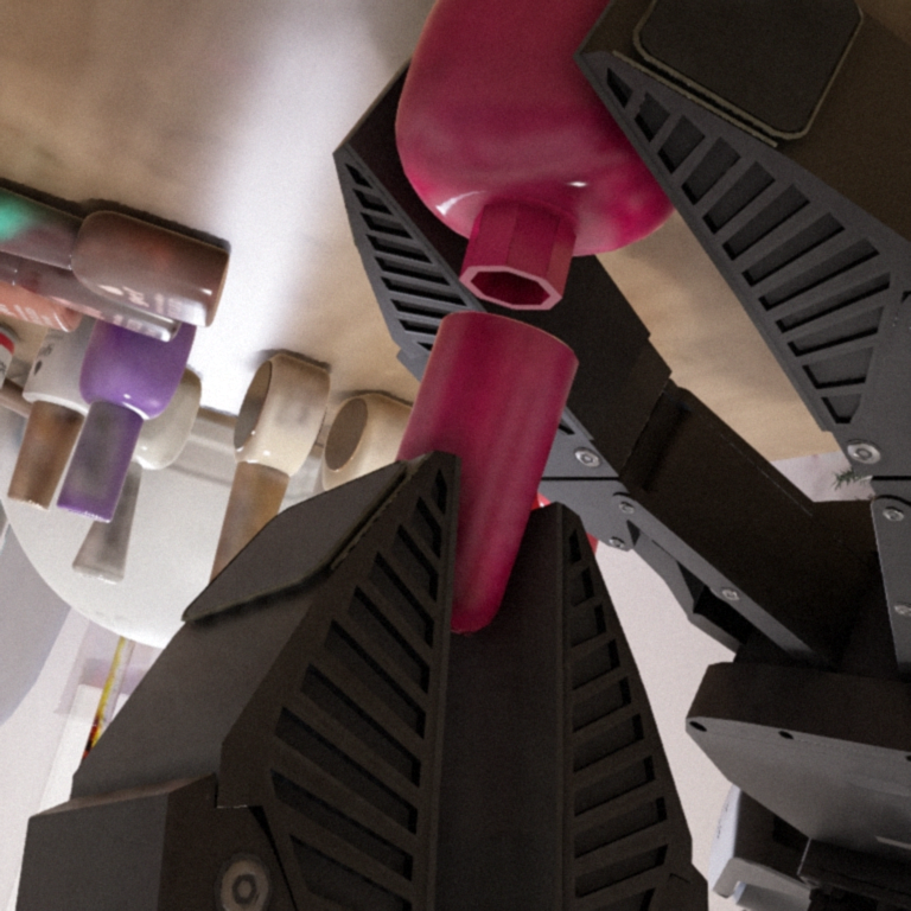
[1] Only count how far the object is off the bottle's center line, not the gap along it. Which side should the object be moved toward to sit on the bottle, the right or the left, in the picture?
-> left

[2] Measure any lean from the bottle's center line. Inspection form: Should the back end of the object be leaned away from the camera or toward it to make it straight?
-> The back end should be leaned 4° toward the camera.

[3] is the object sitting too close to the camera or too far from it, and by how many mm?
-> too close to the camera, 2 mm

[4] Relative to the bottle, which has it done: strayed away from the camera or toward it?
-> toward

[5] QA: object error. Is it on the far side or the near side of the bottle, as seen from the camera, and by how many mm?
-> Near side, 2 mm

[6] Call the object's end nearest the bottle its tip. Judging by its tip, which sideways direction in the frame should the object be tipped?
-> Left
